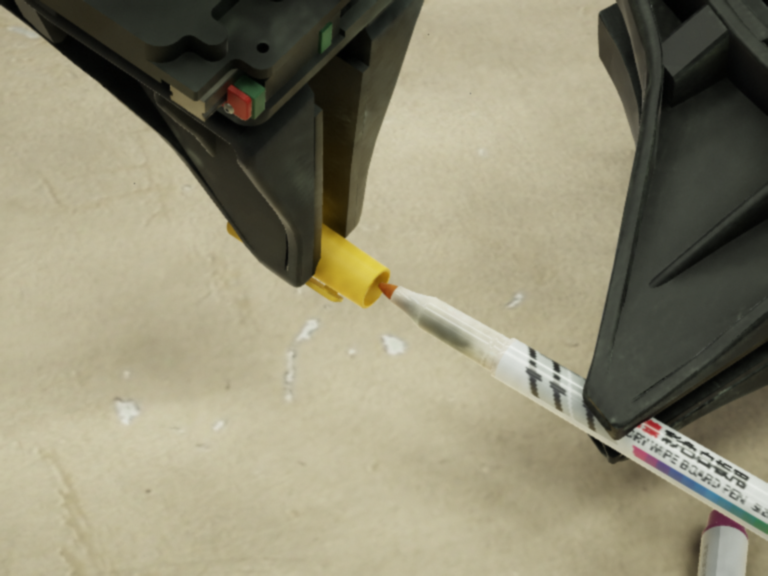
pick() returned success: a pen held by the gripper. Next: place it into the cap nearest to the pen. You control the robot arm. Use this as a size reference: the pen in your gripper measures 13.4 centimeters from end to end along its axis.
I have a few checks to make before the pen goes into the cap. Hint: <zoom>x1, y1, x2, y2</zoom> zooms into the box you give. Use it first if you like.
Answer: <zoom>330, 220, 490, 380</zoom>
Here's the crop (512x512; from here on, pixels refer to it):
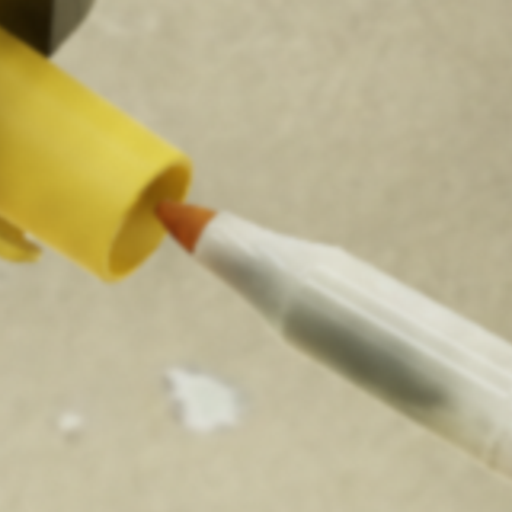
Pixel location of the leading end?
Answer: (157, 206)
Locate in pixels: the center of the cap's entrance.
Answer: (148, 220)
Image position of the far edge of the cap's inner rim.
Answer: (165, 231)
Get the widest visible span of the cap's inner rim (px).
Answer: 130
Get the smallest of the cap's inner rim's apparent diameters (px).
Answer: 41
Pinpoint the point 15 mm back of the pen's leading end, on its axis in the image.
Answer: (331, 308)
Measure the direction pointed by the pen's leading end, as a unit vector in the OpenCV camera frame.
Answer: [-0.82, -0.48, 0.31]
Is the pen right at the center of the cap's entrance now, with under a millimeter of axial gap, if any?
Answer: Yes
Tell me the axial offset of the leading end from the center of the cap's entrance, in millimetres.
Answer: 0.4
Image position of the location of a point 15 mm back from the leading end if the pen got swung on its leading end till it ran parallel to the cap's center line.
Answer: (325, 318)
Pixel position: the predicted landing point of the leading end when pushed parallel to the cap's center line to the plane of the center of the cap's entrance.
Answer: (152, 203)
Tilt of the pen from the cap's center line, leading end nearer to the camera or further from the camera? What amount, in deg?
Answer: 0°
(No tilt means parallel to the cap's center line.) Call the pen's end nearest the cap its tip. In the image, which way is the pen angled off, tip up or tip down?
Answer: Tip down
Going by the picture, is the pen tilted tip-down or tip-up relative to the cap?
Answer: tip-down
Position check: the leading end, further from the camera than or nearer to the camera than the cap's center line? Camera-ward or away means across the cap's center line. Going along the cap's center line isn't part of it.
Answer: Nearer
